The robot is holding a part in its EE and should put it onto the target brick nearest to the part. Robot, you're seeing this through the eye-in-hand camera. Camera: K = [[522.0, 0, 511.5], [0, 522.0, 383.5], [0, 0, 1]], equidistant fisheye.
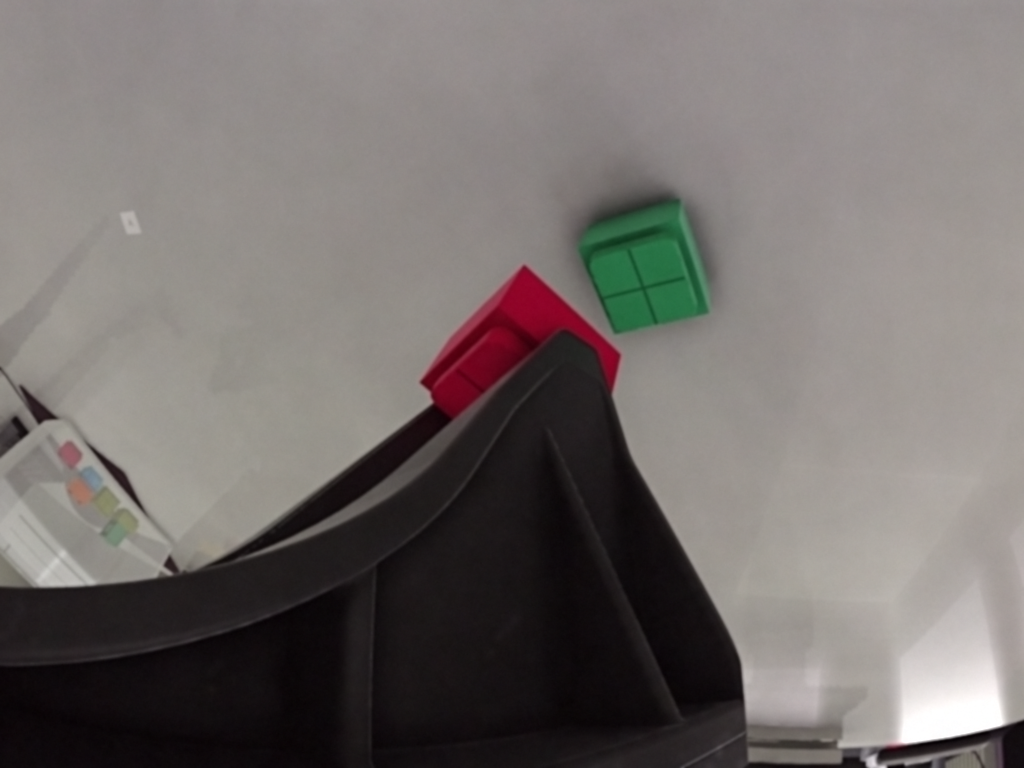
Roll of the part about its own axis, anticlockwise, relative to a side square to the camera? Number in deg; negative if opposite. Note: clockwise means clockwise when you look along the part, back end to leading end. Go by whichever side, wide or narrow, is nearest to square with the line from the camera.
-20.4

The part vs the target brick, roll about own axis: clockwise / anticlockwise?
anticlockwise

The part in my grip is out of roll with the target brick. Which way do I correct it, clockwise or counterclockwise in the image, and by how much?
Clockwise, by 23.9°.

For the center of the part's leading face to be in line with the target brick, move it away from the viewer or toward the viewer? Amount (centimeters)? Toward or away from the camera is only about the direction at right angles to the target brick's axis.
0.77 cm toward

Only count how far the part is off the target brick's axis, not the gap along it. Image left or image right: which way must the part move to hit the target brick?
Image right

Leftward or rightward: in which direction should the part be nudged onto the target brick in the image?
Rightward

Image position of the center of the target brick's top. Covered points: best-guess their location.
[643, 288]

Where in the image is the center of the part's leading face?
[531, 345]

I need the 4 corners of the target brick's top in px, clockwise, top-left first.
[584, 259], [672, 235], [699, 316], [616, 335]

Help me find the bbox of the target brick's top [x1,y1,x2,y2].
[584, 235, 699, 335]

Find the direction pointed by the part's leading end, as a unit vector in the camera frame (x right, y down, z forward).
[0.29, -0.61, 0.74]

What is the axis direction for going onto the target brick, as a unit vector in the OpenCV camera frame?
[0.30, -0.61, 0.73]

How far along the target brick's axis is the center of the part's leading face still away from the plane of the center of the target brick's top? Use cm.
3.36 cm

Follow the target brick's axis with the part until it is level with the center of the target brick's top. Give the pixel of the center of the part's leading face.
[562, 283]
